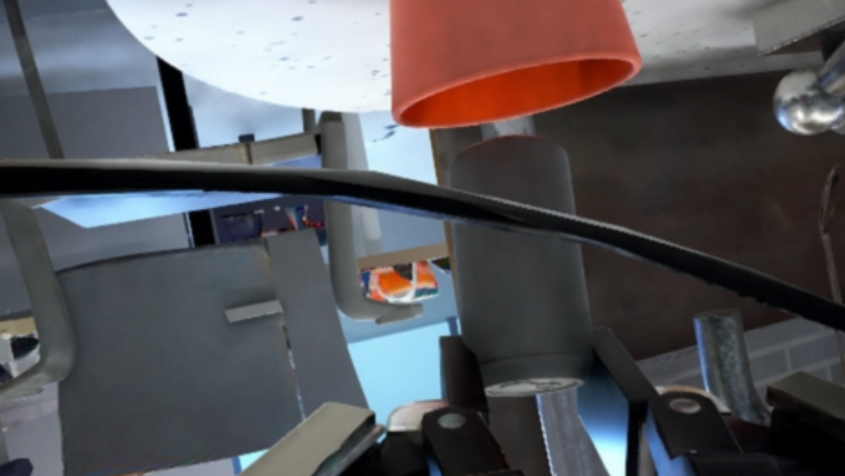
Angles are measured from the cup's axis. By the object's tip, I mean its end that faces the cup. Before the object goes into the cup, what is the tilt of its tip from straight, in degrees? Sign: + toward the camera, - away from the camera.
-20°

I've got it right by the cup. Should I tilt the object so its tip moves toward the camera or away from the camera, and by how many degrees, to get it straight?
Tip toward the camera, 20°

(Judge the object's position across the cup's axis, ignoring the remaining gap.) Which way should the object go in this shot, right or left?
It should go right.

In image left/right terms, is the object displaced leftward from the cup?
Yes

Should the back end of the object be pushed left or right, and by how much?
Right, 3°

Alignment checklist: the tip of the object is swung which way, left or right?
right
